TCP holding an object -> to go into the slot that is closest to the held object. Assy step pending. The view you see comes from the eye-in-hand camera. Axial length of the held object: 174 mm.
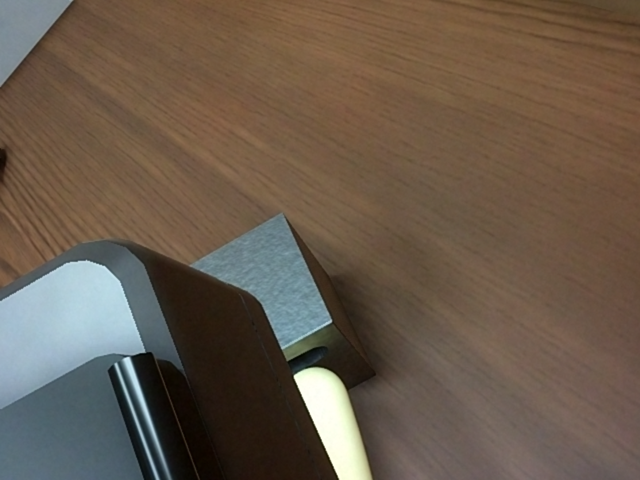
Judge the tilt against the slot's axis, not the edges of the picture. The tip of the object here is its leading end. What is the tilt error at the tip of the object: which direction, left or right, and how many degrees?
Right, 3°
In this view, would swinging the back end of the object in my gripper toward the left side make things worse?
Yes
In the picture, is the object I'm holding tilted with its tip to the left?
No
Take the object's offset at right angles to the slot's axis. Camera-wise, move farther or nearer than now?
Nearer
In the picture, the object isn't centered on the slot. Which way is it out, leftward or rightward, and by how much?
Rightward, 1.4 mm
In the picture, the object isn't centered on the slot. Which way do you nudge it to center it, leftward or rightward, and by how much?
Leftward, 1.4 mm
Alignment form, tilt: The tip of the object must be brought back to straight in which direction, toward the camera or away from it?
The tip must be brought back 9° toward the camera.
